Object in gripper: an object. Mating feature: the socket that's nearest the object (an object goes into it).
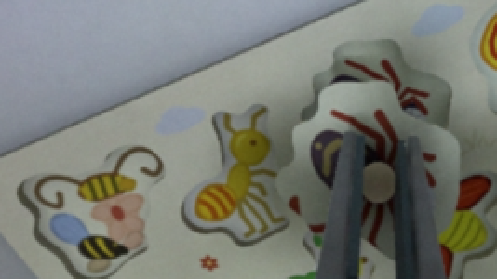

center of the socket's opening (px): [378, 108]
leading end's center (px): [369, 168]
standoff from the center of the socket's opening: 31.4 mm
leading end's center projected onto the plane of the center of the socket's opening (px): [367, 123]
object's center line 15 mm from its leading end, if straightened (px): [371, 198]
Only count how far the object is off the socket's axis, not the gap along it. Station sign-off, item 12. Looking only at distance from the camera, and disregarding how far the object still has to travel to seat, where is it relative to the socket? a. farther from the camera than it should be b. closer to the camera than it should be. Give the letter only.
a
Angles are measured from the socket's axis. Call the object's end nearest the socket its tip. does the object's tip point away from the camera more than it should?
yes
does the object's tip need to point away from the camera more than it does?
no
